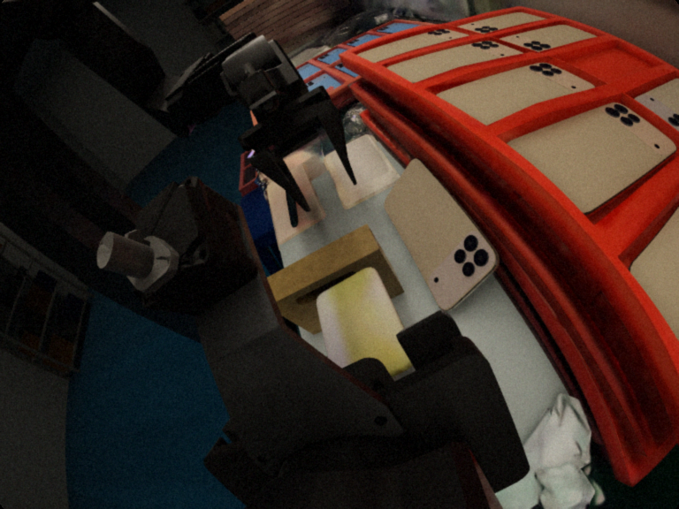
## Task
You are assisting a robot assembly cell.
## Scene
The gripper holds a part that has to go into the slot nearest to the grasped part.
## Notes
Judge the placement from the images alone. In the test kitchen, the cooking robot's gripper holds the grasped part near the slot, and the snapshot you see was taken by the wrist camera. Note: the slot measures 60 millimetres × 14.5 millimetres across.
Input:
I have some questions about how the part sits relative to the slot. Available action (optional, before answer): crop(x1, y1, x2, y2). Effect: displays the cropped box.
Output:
crop(230, 160, 440, 370)
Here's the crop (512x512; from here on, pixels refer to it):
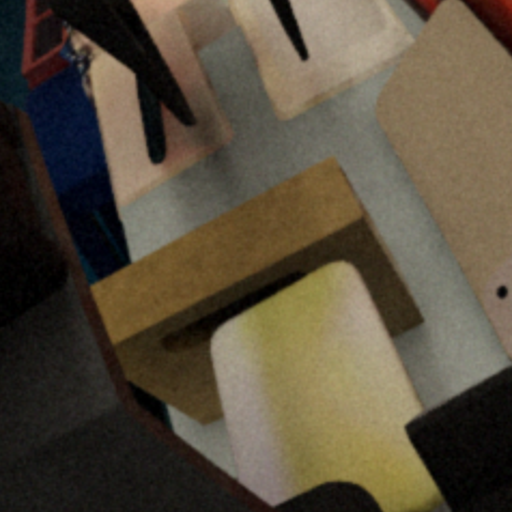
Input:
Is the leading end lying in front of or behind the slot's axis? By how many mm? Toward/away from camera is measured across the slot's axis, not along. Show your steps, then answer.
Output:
Leading end at (279, 297), slot at (234, 314)
Gap along the axis ≈ 12.1 mm
Pushed straight in, it lands at (269, 269)
Its miss has a component of 32.6 px toward the viewer
Scale that way ≈ 1.65 px/mm
Offset = 32.6 / 1.65 = 19.8 mm
Answer: 19.8 mm in front
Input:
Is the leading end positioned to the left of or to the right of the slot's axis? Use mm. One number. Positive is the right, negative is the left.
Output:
16.2
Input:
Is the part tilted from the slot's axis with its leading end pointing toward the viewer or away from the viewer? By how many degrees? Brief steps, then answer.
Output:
If it were straight, the part would be seen about 56° from end-on
It's seen about 44° from end-on
Its back end leans 56 - 44 = 12° toward the viewer, so its leading end points away from the viewer
Answer: 12° away
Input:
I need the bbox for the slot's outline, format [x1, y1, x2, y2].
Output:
[159, 271, 311, 353]
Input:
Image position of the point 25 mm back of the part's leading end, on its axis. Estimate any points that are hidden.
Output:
(297, 352)
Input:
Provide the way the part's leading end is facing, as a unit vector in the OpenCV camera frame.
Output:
[-0.21, -0.58, 0.79]
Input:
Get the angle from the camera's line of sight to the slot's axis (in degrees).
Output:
56
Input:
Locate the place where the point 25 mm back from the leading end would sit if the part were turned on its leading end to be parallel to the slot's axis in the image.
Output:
(301, 361)
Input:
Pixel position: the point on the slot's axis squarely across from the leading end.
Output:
(242, 342)
